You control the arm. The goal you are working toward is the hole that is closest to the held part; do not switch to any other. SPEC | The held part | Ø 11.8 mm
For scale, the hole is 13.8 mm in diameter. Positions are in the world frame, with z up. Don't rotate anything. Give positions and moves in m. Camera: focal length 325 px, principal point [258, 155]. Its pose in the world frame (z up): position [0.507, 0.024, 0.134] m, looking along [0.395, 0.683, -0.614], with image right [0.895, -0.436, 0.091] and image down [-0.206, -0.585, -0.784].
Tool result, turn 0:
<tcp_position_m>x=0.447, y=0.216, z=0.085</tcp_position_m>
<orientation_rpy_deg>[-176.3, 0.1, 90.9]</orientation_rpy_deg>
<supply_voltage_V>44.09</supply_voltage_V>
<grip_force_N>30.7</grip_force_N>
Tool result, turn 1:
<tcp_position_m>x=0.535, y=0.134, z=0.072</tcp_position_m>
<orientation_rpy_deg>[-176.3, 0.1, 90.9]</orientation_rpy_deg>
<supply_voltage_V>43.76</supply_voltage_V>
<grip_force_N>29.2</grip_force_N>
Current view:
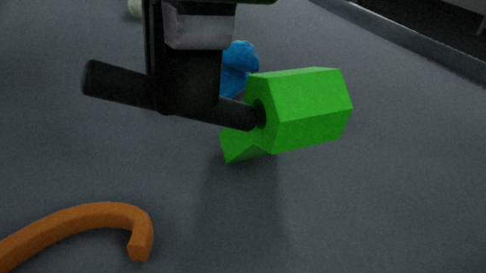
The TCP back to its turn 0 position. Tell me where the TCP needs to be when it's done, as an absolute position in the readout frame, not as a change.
x=0.447, y=0.216, z=0.085
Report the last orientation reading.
[-176.3, 0.1, 90.9]
